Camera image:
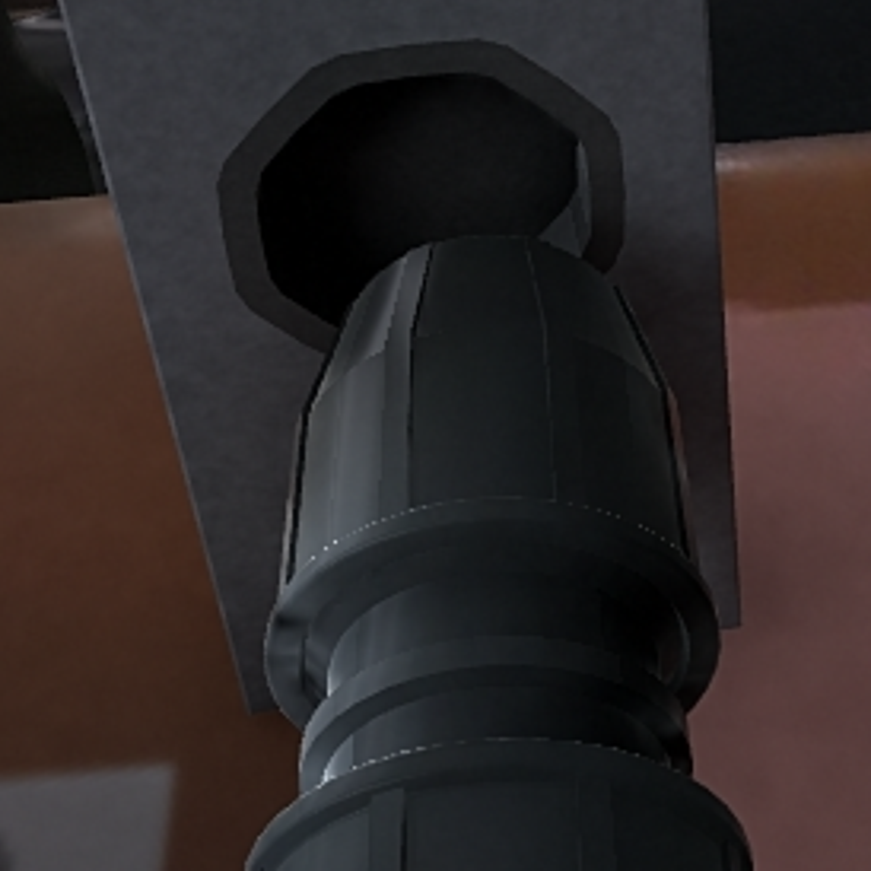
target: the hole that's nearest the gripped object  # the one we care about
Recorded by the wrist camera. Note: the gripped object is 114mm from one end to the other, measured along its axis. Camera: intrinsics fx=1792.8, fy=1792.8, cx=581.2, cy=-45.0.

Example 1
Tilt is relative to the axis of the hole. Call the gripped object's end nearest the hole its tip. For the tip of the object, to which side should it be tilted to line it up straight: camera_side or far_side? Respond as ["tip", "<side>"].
["tip", "far_side"]
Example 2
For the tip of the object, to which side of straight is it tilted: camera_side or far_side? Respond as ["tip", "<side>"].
["tip", "camera_side"]
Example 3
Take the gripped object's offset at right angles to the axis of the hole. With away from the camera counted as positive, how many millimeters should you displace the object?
-11.5 mm
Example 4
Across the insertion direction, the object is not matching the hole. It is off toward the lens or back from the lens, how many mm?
Back from the lens, 11.5 mm.
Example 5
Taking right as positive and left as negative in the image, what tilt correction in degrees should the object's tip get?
-5°
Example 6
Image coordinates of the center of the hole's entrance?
[426, 214]
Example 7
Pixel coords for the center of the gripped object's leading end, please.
[487, 329]
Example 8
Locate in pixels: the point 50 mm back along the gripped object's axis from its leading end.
[495, 700]
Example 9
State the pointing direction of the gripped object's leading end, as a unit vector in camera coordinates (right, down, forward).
[-0.06, -0.58, 0.82]
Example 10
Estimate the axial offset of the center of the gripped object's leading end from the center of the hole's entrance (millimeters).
9.5 mm
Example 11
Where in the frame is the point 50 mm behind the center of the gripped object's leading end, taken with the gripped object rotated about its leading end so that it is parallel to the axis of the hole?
[537, 662]
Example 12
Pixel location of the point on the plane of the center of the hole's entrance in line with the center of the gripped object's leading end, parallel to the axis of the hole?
[480, 280]
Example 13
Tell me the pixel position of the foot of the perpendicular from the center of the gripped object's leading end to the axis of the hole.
[432, 262]
